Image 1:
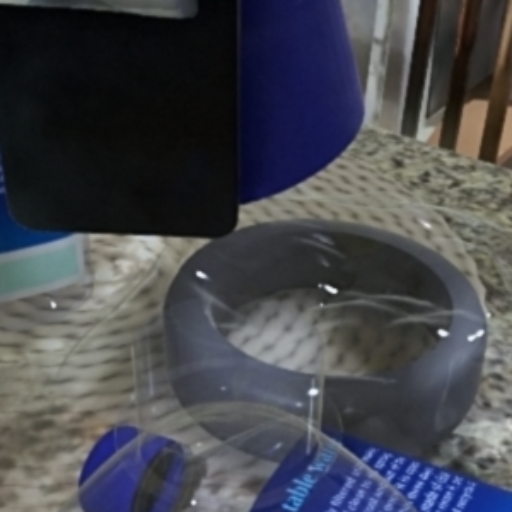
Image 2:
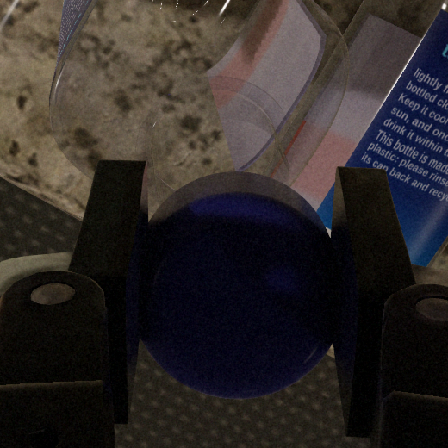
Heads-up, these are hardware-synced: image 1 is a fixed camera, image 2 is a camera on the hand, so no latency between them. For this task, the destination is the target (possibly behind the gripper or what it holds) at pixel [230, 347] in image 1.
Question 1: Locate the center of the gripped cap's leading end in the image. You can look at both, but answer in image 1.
[230, 132]
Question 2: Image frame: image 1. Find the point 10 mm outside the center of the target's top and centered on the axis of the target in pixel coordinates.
[230, 284]
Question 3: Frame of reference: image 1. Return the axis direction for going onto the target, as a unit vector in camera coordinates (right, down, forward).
[-0.11, 0.80, 0.58]
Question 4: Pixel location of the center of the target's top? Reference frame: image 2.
[222, 182]
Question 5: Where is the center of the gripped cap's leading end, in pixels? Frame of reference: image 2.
[235, 267]
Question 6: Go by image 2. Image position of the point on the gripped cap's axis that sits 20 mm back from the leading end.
[237, 304]
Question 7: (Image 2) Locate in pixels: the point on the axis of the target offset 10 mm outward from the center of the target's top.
[228, 206]
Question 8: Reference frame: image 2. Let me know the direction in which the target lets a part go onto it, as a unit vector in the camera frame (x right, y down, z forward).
[-0.07, -0.41, 0.91]
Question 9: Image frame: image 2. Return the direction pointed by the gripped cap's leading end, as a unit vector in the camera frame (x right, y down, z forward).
[0.04, -0.16, 0.99]
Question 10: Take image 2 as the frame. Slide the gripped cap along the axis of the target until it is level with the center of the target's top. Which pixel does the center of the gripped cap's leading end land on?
[214, 183]
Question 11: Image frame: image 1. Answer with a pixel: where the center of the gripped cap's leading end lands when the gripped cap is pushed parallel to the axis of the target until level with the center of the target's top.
[231, 354]
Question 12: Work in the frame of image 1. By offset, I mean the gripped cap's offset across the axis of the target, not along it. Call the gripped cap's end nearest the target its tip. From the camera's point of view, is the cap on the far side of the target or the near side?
The near side
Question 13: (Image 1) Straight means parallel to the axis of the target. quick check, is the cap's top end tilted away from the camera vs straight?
no
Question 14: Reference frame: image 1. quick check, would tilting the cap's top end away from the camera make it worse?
no
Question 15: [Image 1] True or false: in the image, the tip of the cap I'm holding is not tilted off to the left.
True
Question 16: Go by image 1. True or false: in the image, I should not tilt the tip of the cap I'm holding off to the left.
False
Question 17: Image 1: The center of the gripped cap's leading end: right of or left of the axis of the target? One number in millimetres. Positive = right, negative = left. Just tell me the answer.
+0.1
